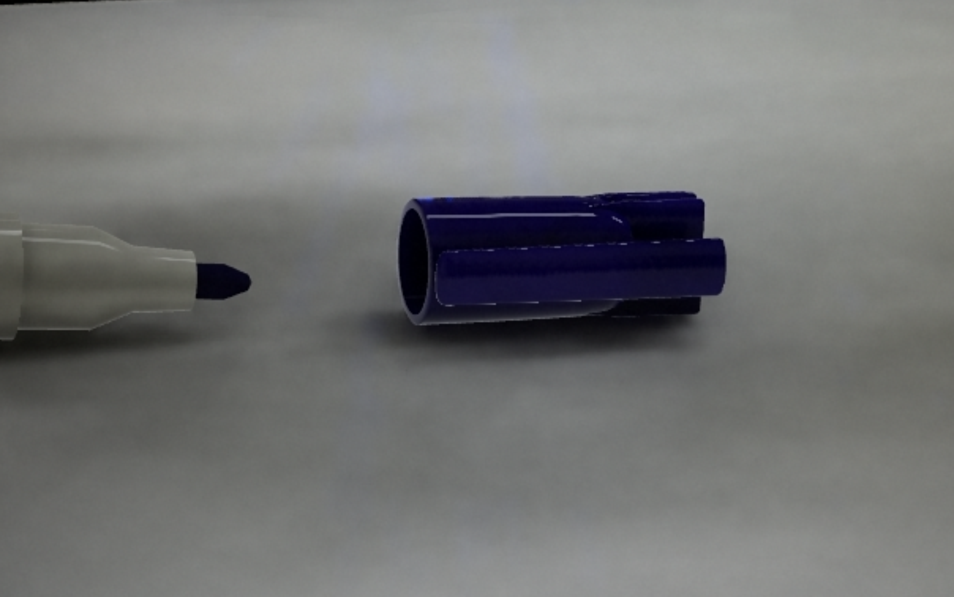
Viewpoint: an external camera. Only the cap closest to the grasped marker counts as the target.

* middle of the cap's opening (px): (413,261)
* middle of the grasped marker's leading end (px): (251,282)
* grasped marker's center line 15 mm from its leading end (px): (128,279)
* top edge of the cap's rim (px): (411,208)
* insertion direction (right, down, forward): [0.94, -0.04, 0.35]
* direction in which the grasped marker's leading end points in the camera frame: [0.93, 0.03, 0.35]
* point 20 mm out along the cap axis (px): (254,267)
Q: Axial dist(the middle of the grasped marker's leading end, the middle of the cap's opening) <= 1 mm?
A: no
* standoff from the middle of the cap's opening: 20 mm
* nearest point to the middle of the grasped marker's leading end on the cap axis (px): (252,267)
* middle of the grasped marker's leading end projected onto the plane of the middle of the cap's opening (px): (411,276)
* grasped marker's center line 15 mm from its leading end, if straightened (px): (128,287)
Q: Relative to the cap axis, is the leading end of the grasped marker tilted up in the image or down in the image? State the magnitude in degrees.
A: 4° down
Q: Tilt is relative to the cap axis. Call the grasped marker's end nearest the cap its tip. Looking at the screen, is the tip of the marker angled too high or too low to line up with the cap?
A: Too low
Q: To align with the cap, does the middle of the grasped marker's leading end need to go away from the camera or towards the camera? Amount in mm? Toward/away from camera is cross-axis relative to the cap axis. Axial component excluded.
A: 1 mm towards
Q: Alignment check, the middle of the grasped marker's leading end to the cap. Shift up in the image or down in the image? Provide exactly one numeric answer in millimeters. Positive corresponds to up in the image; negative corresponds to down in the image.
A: 2
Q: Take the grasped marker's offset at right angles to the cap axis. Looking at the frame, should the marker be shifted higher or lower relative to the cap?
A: Higher
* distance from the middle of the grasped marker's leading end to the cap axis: 2 mm
